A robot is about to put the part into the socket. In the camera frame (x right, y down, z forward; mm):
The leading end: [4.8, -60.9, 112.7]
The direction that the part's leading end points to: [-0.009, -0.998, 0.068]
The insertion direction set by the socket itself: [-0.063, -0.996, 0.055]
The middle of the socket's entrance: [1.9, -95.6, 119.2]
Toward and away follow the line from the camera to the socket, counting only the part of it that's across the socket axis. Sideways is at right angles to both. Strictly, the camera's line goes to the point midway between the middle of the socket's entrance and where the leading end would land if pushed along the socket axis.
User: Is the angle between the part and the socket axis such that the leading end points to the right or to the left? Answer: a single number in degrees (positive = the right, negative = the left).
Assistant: +3

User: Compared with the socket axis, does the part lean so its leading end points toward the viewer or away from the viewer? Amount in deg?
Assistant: 1 deg away

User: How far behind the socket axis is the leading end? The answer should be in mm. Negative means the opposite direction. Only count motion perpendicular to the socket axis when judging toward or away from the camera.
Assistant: -4

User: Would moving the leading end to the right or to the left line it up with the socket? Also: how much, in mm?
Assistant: 1 mm left
